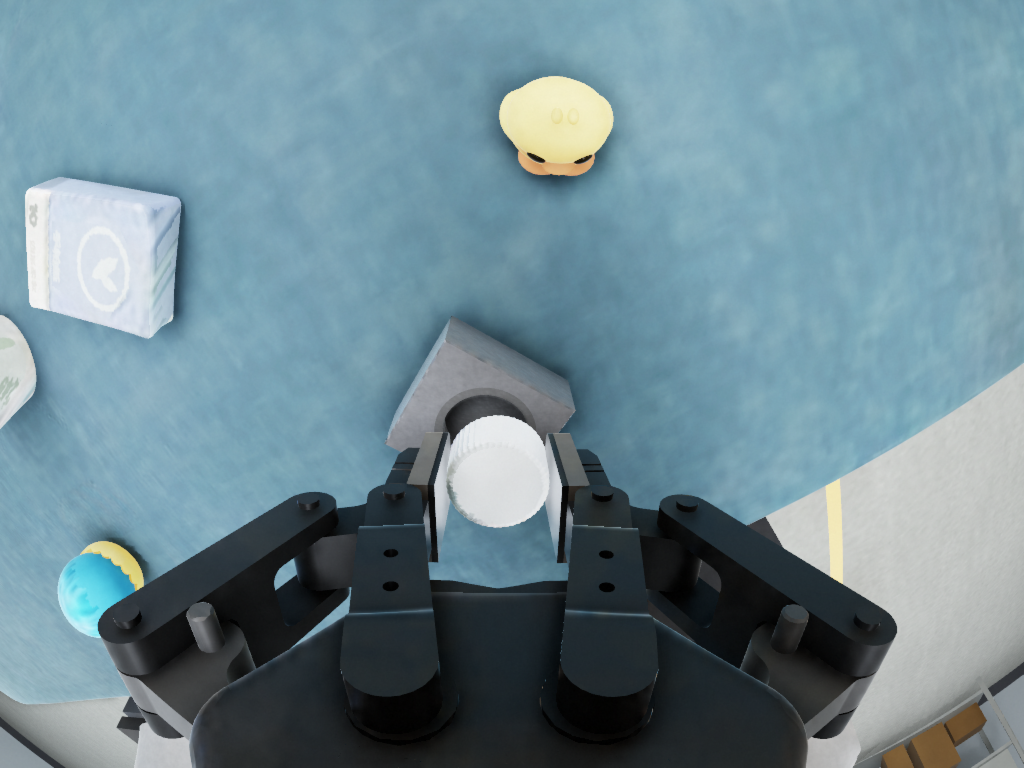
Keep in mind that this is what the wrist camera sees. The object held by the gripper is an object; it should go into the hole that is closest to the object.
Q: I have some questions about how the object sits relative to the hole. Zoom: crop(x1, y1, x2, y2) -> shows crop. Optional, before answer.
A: crop(370, 310, 590, 530)
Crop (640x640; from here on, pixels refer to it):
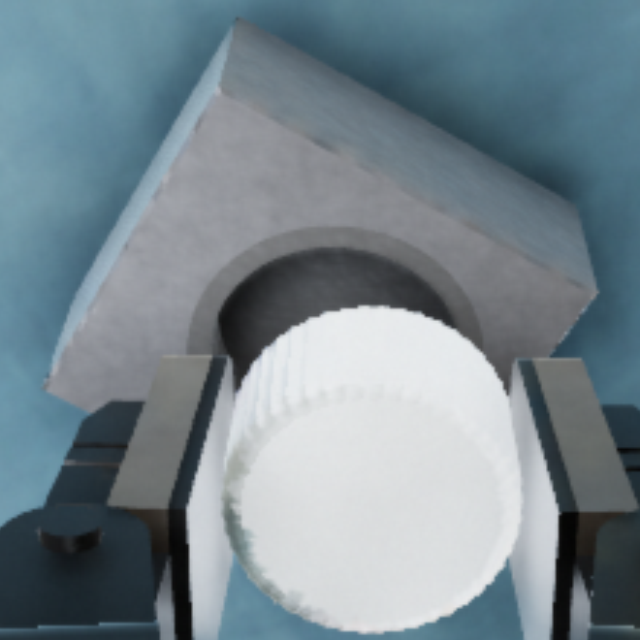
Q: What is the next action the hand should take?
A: Tilt the object's back end 6.7° away from the camera, pivoting on its leading end. Move the object 4 mm left and 7 mm away from the camera. Then guide it straight in.
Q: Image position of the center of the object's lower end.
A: [371, 434]
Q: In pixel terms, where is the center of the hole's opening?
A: [335, 358]
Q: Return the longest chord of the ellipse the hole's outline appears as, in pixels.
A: 251 px
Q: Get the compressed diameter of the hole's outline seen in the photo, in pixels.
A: 213 px
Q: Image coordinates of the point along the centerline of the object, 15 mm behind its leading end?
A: [371, 506]
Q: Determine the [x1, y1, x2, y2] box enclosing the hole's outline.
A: [209, 247, 460, 461]
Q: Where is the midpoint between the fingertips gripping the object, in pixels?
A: [371, 470]
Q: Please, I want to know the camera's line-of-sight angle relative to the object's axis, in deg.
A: 27.7°
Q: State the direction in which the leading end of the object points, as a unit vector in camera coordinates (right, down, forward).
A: [-0.02, -0.33, 0.94]
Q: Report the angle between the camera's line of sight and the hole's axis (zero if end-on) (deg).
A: 31.6°
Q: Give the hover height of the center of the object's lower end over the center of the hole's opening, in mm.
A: 26 mm
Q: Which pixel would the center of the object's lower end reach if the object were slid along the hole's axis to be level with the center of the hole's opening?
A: [373, 313]
